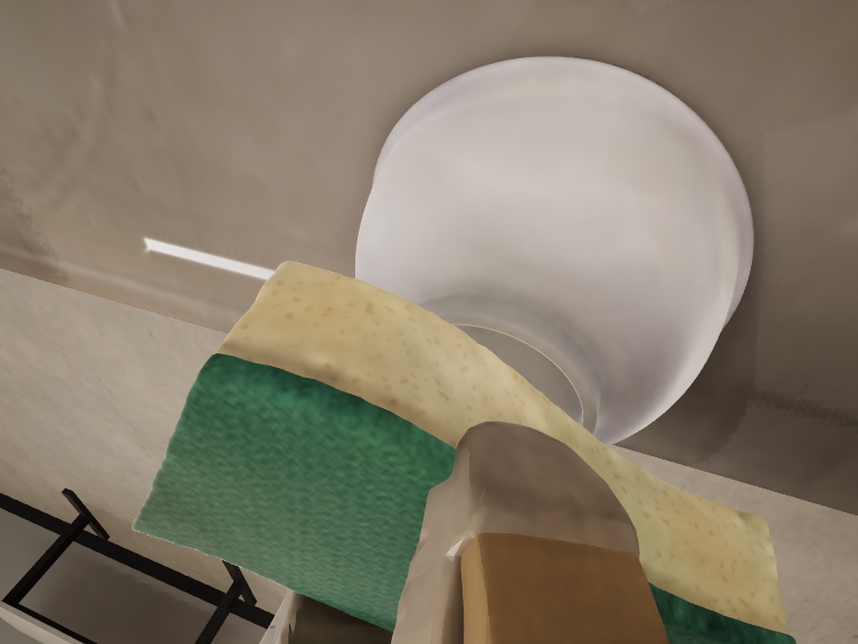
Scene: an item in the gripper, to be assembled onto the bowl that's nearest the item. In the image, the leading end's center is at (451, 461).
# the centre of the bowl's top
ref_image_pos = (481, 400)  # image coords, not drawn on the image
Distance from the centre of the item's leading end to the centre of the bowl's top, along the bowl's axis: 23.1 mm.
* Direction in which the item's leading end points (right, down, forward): [0.22, -0.67, 0.71]
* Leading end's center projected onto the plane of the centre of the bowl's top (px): (481, 389)

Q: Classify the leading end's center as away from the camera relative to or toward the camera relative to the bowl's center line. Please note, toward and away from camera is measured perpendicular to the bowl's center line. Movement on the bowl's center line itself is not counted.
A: Toward

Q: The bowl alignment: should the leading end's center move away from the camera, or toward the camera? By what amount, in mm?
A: Away, 4.1 mm

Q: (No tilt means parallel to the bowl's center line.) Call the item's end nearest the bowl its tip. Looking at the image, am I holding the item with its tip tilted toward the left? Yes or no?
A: Yes

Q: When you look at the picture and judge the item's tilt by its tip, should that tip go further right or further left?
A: The tip should go further right.
